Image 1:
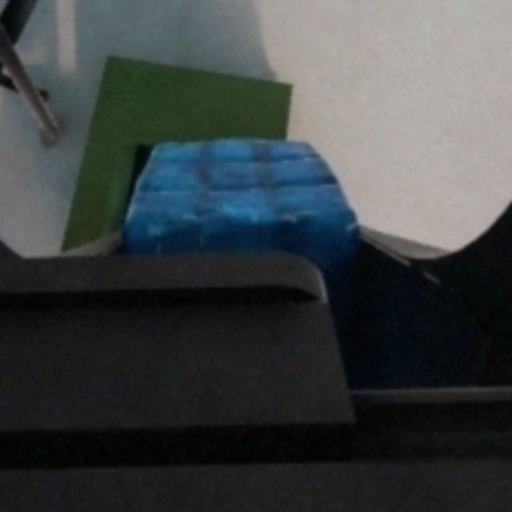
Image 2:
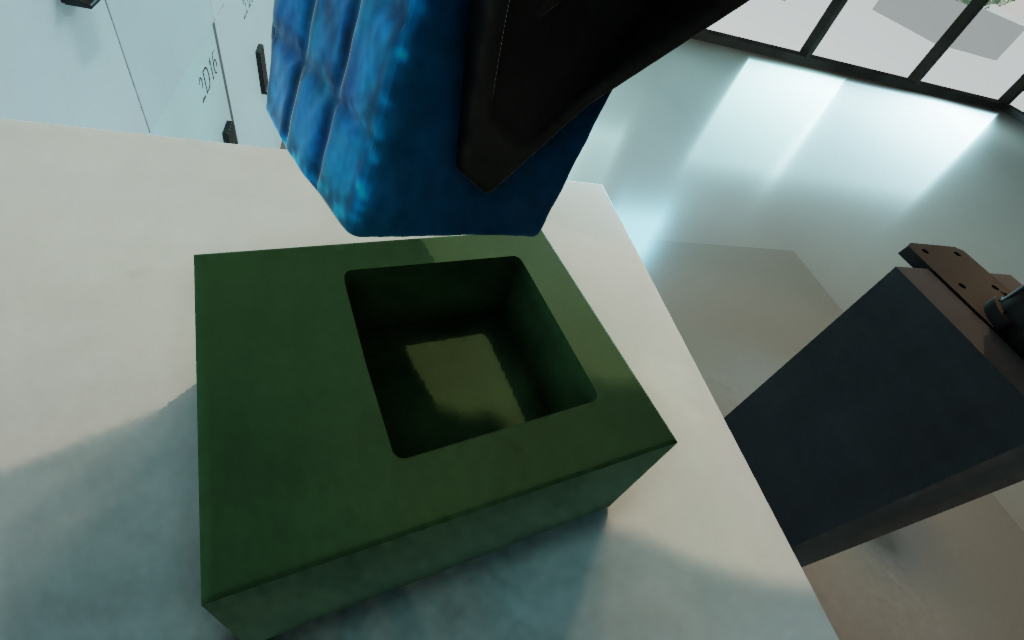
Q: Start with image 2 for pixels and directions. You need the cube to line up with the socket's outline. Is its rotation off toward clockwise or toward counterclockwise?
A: It's off toward counterclockwise.
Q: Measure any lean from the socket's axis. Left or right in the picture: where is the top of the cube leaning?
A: Right
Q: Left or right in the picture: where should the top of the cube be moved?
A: Left
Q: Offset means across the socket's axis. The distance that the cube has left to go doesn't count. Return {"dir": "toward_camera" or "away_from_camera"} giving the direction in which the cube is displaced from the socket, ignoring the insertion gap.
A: {"dir": "away_from_camera"}
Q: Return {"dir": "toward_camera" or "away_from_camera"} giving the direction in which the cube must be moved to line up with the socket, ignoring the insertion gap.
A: {"dir": "toward_camera"}
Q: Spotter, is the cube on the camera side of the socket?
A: No
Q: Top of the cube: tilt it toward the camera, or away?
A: Toward
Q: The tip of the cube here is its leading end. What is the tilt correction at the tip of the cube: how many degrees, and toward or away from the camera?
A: 13° away from the camera
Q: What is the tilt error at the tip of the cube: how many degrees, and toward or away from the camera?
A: 13° toward the camera
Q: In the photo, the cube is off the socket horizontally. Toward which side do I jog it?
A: The right side
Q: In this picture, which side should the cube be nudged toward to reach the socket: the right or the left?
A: It should be nudged toward the right.
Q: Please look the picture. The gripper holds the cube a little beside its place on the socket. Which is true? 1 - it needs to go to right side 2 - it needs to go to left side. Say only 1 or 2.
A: 1
